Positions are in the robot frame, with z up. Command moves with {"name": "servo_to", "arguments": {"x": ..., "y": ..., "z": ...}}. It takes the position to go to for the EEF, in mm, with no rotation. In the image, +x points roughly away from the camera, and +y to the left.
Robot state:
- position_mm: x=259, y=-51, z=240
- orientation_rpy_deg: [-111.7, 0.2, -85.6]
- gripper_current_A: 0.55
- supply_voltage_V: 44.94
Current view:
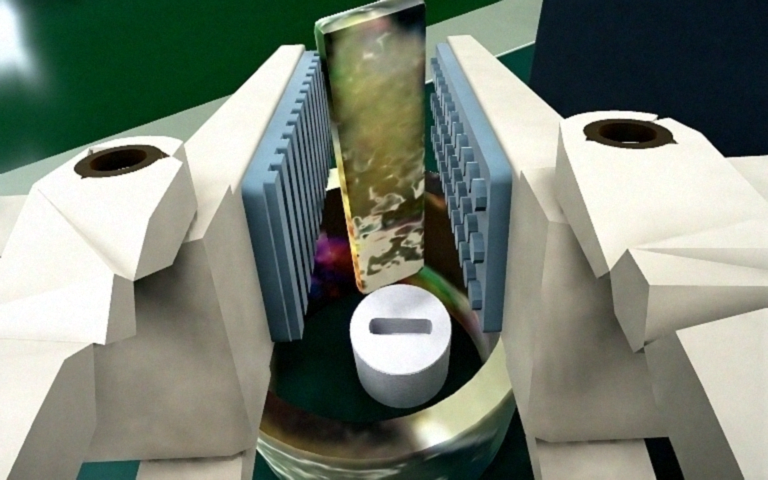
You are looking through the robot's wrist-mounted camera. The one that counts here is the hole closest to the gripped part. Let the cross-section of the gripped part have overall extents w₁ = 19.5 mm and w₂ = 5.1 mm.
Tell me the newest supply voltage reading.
44.94 V
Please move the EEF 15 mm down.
{"name": "servo_to", "arguments": {"x": 259, "y": -51, "z": 225}}
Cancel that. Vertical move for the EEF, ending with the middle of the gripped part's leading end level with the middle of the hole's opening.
{"name": "servo_to", "arguments": {"x": 259, "y": -51, "z": 211}}
